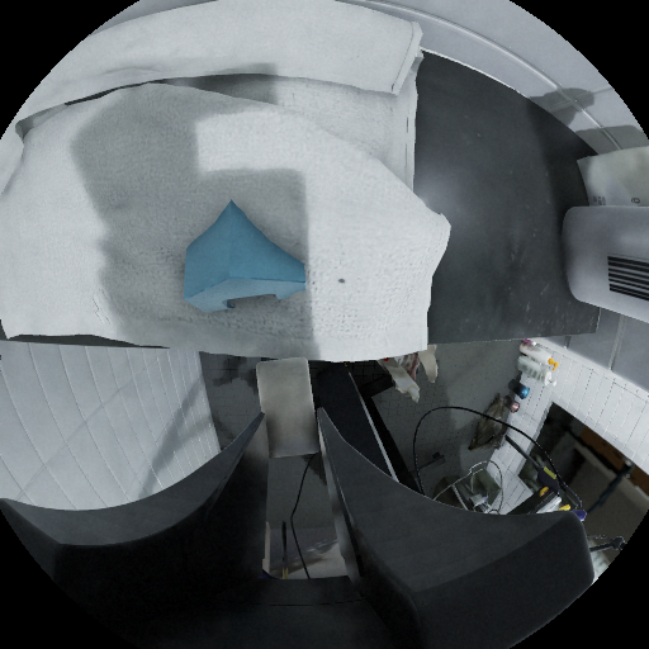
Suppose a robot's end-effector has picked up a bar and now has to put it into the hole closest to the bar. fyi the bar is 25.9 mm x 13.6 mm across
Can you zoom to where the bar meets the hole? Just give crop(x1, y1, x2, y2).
crop(110, 260, 370, 520)
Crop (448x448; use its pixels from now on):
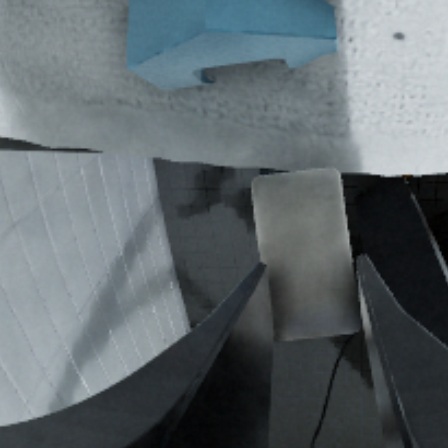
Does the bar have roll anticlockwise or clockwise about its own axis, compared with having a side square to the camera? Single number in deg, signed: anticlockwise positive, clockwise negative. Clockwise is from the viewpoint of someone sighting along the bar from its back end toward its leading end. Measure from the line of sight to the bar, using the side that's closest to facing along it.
6
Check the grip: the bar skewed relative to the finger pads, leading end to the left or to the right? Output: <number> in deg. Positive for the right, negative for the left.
-3
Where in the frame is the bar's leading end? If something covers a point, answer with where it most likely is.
(295, 172)
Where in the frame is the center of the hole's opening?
(241, 71)
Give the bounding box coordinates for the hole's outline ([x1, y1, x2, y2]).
[187, 57, 291, 84]
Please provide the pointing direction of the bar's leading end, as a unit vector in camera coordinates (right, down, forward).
[-0.15, -0.96, 0.22]
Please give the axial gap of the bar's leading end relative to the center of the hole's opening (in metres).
0.0304
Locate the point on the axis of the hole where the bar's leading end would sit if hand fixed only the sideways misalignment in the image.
(249, 176)
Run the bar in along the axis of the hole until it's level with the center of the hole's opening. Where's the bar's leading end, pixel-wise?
(285, 71)
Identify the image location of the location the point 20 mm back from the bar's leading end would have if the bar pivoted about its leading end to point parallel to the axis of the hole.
(304, 240)
